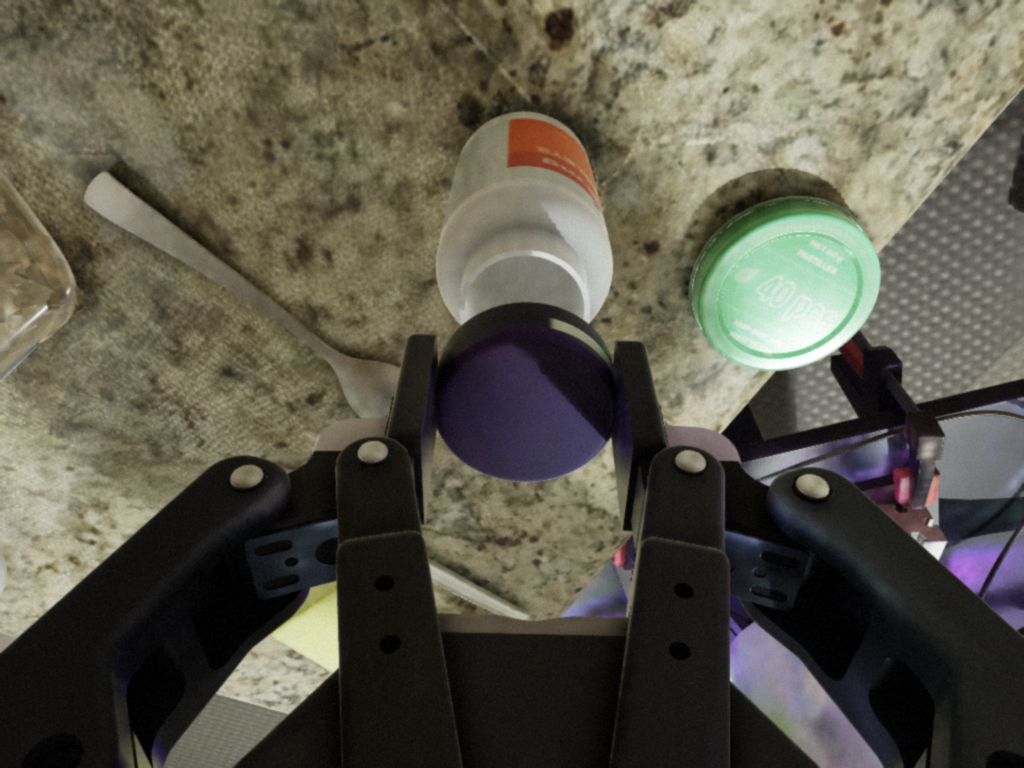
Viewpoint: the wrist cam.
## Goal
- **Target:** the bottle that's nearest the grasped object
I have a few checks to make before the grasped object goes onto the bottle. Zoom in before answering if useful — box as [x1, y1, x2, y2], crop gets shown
[340, 160, 710, 530]
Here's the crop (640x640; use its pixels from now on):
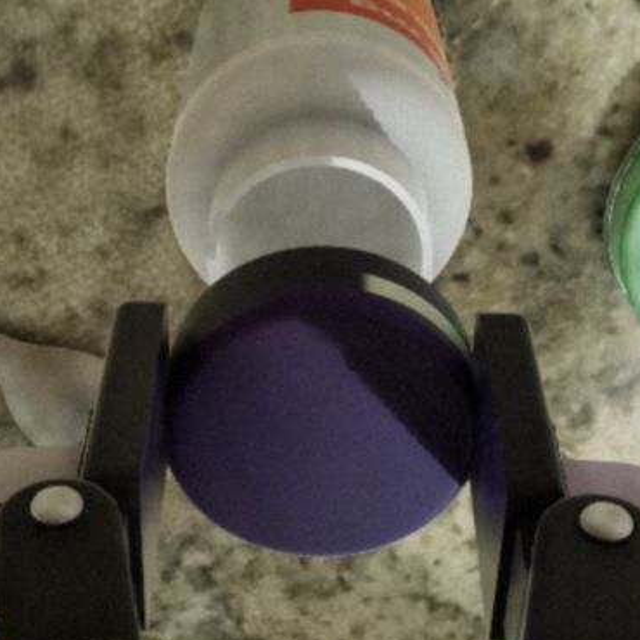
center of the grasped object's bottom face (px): (321, 377)
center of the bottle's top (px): (319, 260)
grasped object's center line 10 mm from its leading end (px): (321, 422)
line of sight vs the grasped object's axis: 34°
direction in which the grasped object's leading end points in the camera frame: [0.01, -0.57, 0.82]
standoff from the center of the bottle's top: 28.4 mm
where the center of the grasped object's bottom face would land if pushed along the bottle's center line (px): (319, 272)
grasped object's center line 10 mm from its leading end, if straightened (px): (321, 422)
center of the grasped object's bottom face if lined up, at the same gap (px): (320, 365)
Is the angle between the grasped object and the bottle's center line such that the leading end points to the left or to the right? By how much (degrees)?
0°
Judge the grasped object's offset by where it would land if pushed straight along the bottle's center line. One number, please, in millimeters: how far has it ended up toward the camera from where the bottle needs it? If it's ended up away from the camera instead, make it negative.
-2.0 mm
